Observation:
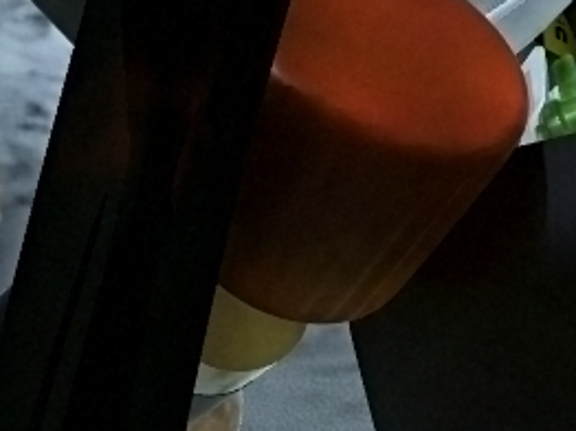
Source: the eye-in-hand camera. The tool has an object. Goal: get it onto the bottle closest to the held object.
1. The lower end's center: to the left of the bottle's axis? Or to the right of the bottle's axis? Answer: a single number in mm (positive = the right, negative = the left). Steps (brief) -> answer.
Lower end at [297, 211], bottle at [234, 291]
Gap along the axis ≈ 25.3 mm
Pushed straight on, it lands at [223, 298]
Its miss has a component of 10.2 px to the left
Scale that way ≈ 7.89 px/mm
Offset = 10.2 / 7.89 = 1.3 mm
Final answer: -1.3
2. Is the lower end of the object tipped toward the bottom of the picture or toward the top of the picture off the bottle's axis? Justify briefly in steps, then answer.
Lower end at [297, 211]
20 mm back along its center line: [388, 51]
If it were straight, that would be at [399, 88]
The difference has a component of 38.4 px toward the top of the picture
At about 10.95 px/mm, that's 38.4 / 10.95 = 3.5 mm
Its top leans asin(3.5 / 20) = 10° that way, so its lower end points toward the bottom of the picture
Final answer: down
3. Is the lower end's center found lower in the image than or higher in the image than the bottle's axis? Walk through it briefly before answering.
Lower end at [297, 211], bottle at [234, 291]
Gap along the axis ≈ 25.3 mm
Pushed straight on, it lands at [223, 298]
Its miss has a component of 8.1 px toward the bottom of the picture
Scale that way ≈ 7.56 px/mm
Offset = 8.1 / 7.56 = 1.1 mm
Final answer: lower
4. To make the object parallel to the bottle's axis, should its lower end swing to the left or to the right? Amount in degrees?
left, 1°
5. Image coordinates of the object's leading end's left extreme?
[170, 189]
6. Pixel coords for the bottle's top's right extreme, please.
[311, 301]
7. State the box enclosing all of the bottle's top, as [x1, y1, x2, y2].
[152, 217, 310, 371]
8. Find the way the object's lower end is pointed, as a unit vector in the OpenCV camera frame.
[-0.33, 0.67, 0.67]
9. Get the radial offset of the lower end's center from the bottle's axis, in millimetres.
1.7 mm
